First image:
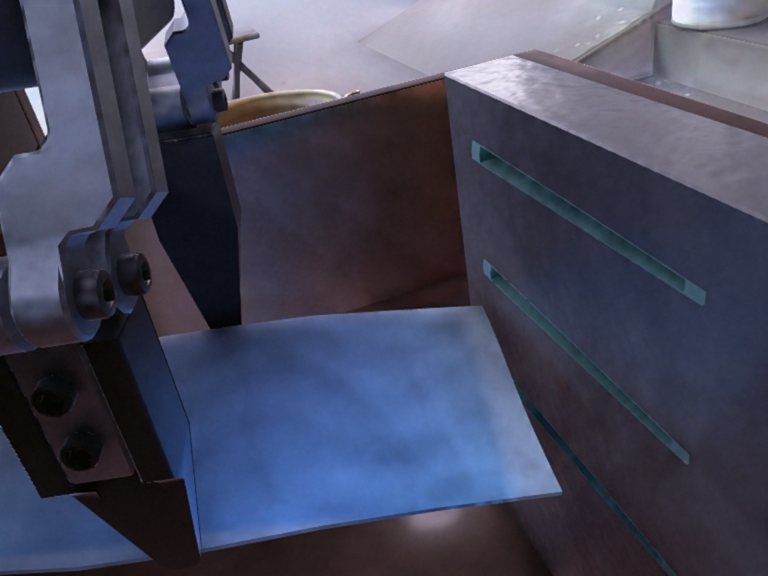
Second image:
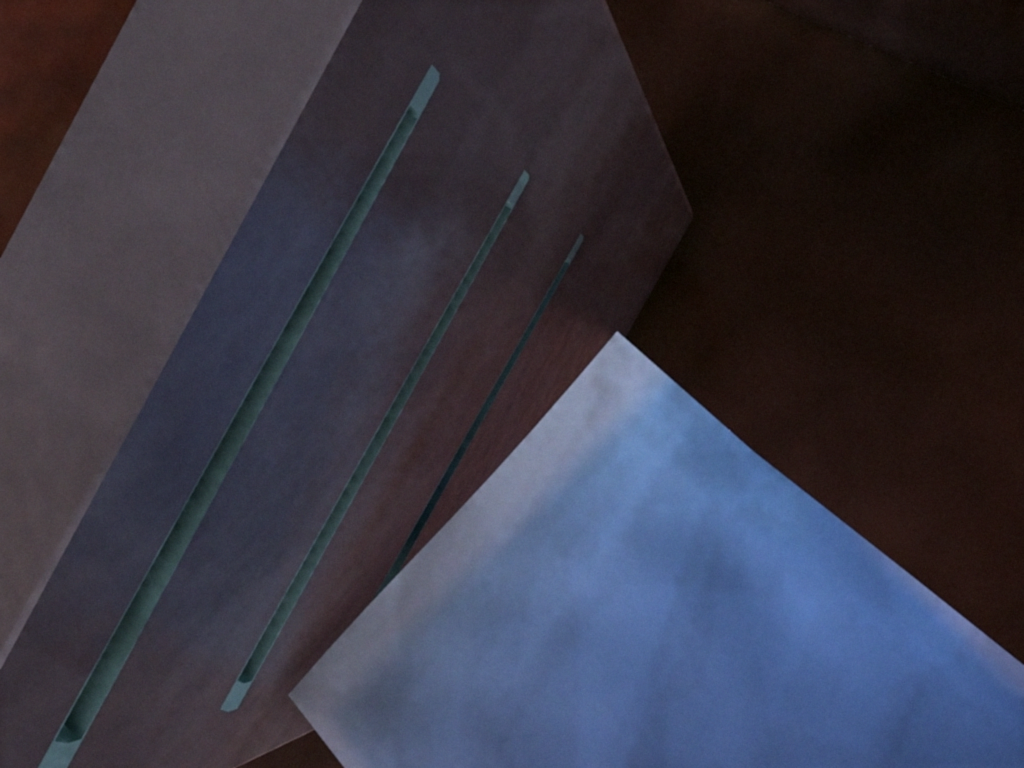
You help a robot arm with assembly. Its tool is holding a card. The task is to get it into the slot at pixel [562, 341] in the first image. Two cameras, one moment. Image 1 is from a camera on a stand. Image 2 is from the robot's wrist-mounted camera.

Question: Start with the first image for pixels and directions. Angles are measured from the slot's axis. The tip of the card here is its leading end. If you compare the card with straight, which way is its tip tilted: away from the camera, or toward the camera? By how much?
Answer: Toward the camera, 8 degrees

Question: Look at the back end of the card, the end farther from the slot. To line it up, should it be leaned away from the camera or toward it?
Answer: Toward it

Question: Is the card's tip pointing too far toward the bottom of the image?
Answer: Yes

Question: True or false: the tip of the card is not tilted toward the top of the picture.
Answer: True

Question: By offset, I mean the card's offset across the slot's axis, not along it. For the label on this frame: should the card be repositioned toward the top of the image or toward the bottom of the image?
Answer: Top

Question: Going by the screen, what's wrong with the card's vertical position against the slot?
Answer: It's low

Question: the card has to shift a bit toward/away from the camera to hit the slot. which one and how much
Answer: toward, 11.6 mm

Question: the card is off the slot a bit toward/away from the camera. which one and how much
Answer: away, 11.6 mm
